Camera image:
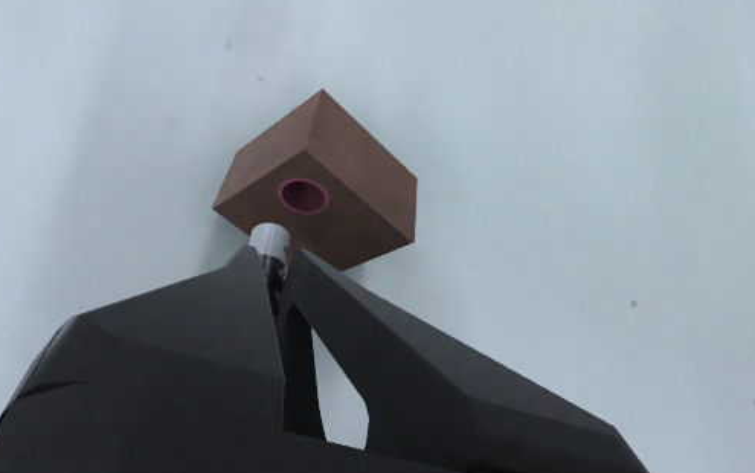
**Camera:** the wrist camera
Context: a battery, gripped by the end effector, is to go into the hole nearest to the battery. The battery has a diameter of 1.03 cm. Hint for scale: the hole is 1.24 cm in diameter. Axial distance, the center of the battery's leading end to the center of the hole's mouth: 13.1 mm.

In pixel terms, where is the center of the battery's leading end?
x=271, y=232

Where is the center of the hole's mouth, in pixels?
x=303, y=196

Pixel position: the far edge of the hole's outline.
x=299, y=210

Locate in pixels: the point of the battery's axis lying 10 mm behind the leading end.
x=265, y=264

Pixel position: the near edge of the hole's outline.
x=307, y=182

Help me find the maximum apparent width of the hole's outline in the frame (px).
44 px

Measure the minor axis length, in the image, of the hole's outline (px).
29 px

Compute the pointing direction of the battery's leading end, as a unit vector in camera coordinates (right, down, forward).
[0.11, -0.69, 0.72]

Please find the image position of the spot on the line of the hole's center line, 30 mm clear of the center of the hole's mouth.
x=278, y=288

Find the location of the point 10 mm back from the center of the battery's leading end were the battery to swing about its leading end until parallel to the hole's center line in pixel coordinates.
x=261, y=263

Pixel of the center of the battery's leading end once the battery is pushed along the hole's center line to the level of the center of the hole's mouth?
x=282, y=196

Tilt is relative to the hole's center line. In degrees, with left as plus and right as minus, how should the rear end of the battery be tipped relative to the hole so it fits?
+6°

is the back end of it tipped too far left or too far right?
right

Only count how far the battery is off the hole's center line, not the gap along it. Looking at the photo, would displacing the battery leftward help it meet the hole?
No

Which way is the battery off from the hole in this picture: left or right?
left

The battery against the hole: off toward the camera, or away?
away

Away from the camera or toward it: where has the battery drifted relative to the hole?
Away from it

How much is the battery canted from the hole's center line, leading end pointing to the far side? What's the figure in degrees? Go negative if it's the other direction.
0
